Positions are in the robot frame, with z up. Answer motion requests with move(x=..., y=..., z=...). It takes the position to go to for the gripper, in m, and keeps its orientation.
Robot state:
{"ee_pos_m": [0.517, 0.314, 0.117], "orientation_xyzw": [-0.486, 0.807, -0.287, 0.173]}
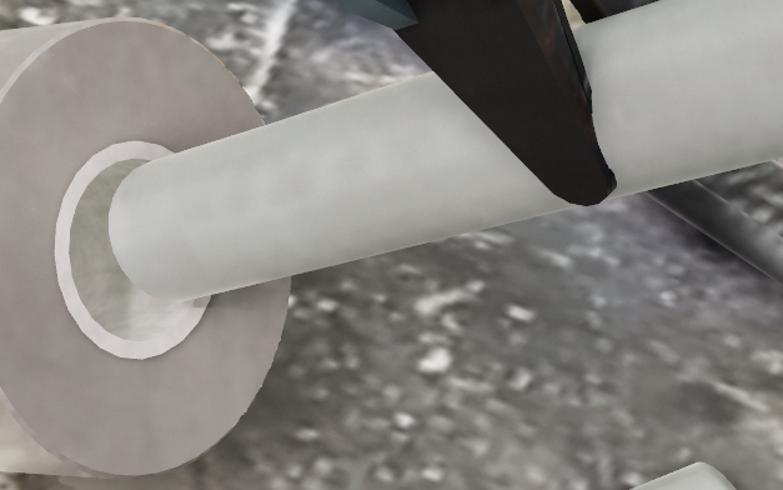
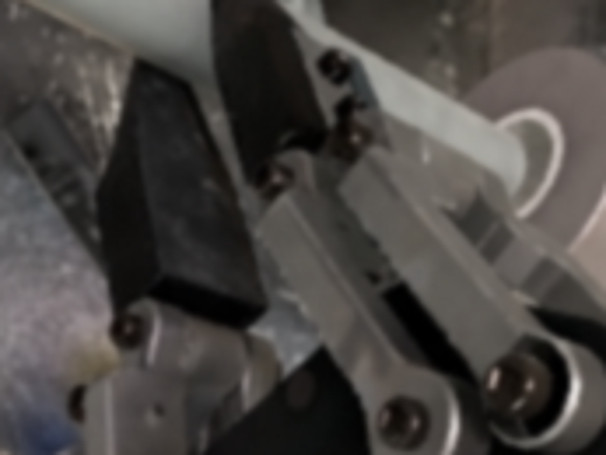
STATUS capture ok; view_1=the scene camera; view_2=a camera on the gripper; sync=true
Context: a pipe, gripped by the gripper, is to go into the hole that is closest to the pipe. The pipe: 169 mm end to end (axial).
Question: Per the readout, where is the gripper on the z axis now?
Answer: 0.117

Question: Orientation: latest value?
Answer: [-0.486, 0.807, -0.287, 0.173]

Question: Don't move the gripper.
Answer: move(x=0.517, y=0.314, z=0.117)
